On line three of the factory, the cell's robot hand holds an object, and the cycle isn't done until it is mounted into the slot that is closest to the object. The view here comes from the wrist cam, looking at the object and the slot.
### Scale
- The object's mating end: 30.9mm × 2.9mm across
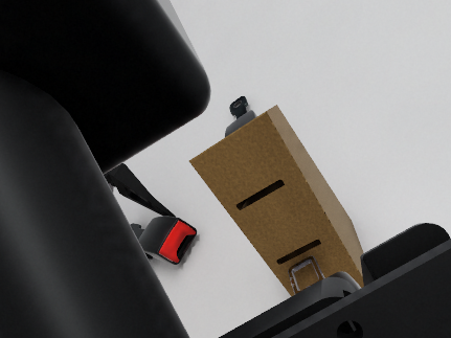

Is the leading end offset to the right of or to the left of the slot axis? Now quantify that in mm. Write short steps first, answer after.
Leading end at (300, 262), slot at (298, 252)
Gap along the axis ≈ 1.5 mm
Pushed straight in, it lands at (300, 261)
Its miss has a component of 3.5 px right
Scale that way ≈ 1.56 px/mm
Offset = 3.5 / 1.56 = 2.2 mm
=> right, 2.2 mm
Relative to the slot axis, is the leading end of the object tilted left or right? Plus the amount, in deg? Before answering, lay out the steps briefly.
Leading end at (300, 262)
20 mm back along its center line: (307, 279)
If it were straight, that would be at (298, 278)
The difference has a component of 8.8 px right
At about 1.68 px/mm, that's 8.8 / 1.68 = 5.2 mm
Its tail end leans asin(5.2 / 20) = 15° that way, so its leading end points left
=> left, 15°
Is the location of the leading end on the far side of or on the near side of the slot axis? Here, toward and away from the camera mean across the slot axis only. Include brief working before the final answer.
Leading end at (300, 262), slot at (298, 252)
Gap along the axis ≈ 1.5 mm
Pushed straight in, it lands at (300, 261)
Its miss has a component of 8.8 px to the far side
Scale that way ≈ 1.37 px/mm
Offset = 8.8 / 1.37 = 6.4 mm
=> far side
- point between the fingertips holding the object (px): (328, 333)
